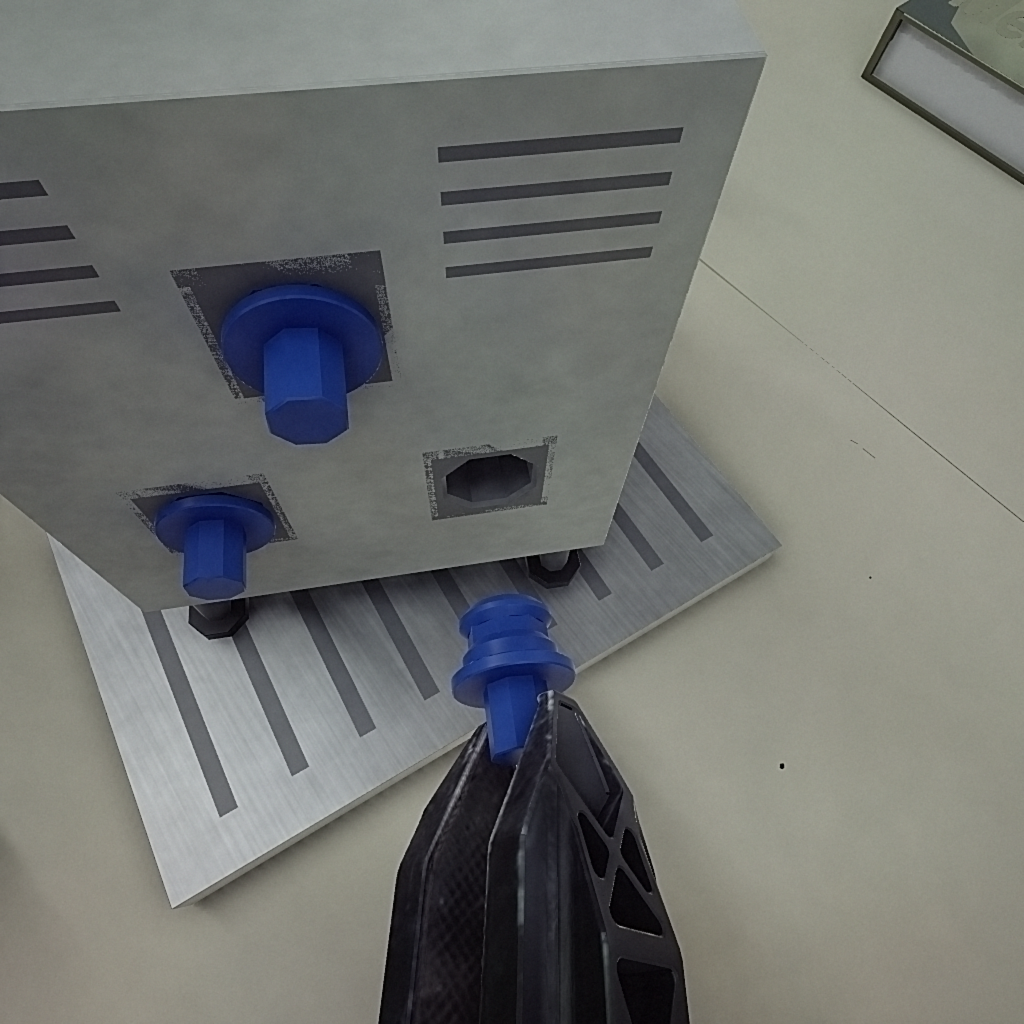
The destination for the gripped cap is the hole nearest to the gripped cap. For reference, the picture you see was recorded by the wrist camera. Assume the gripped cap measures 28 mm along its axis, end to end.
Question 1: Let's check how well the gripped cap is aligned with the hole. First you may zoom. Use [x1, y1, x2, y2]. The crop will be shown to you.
[250, 290, 760, 800]
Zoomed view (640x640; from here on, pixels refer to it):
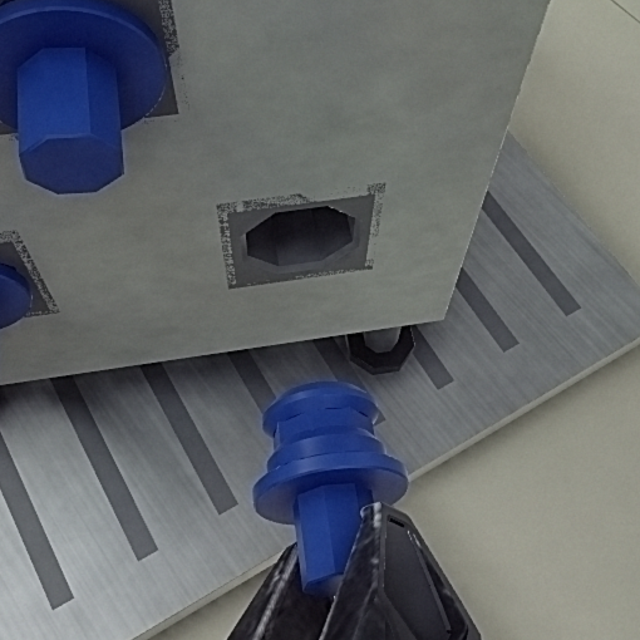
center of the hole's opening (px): (301, 241)
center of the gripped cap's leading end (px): (318, 403)
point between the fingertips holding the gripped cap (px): (344, 528)
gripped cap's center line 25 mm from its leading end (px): (341, 563)
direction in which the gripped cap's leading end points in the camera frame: [-0.14, -0.82, 0.55]
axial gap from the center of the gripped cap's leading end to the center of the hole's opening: 30 mm
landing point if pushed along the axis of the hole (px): (289, 241)
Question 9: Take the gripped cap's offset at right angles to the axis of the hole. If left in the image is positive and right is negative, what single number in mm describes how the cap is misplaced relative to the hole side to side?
+2 mm
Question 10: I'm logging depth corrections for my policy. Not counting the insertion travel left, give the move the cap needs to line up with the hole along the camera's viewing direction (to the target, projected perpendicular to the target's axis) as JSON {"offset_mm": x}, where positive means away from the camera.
{"offset_mm": 1}
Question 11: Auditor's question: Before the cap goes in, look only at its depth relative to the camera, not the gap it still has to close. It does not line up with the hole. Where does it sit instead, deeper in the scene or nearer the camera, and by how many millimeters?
Nearer the camera, 1 mm
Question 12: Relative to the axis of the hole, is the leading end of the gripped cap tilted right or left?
right
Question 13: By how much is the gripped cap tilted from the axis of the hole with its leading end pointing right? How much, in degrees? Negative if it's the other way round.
2
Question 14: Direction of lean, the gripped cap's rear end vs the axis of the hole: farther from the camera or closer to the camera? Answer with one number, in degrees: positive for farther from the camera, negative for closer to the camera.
-6
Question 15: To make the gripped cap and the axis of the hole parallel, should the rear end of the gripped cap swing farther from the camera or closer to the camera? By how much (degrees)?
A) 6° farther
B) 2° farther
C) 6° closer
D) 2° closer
A
